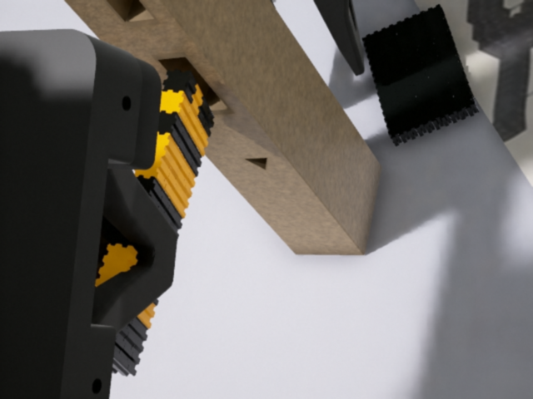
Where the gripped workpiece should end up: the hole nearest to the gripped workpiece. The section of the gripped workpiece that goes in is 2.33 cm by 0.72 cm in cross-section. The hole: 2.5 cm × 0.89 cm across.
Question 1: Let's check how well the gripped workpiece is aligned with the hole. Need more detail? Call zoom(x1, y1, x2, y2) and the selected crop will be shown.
zoom(60, 10, 320, 270)
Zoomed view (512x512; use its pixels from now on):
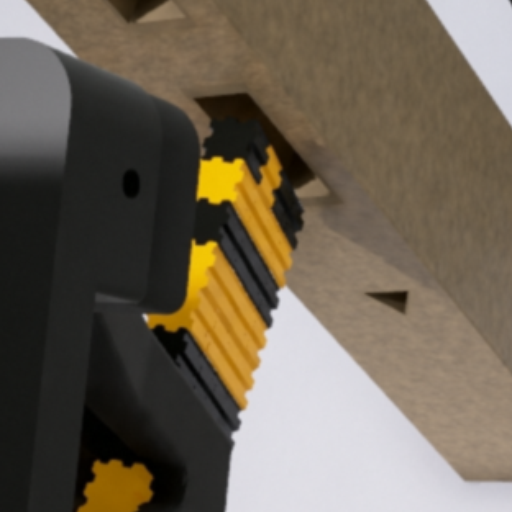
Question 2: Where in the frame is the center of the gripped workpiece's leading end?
[260, 163]
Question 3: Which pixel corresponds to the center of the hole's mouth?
[264, 147]
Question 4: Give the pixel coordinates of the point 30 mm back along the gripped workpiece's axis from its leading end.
[197, 354]
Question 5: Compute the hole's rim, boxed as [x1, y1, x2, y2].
[191, 92, 332, 199]
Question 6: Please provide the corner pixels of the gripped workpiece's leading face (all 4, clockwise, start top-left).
[212, 114], [260, 118], [306, 209], [261, 204]
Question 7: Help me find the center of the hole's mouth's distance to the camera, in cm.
28.9 cm
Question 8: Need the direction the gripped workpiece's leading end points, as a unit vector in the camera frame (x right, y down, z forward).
[0.25, -0.88, 0.40]
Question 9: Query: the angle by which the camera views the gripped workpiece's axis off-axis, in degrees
62°
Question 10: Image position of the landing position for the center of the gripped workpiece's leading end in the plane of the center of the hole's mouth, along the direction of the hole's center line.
[266, 145]
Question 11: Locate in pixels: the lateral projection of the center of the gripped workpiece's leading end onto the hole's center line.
[258, 165]
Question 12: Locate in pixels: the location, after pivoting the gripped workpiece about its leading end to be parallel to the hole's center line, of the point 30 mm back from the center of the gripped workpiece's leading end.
[204, 352]
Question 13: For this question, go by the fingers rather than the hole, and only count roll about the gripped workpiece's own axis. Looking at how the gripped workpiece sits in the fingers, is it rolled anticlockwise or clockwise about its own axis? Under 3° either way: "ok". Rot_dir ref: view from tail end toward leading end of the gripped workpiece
Clockwise
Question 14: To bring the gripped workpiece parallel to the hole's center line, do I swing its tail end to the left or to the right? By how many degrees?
Right, 1°
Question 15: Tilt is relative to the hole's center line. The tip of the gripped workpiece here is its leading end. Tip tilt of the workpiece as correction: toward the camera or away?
As correction, the tip should be tilted 2° away from the camera.
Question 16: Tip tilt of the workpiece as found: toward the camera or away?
As found, the tip is tilted 2° toward the camera.
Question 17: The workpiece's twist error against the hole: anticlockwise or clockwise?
The twist error is clockwise.
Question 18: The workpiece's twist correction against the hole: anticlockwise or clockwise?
The twist correction is anticlockwise.
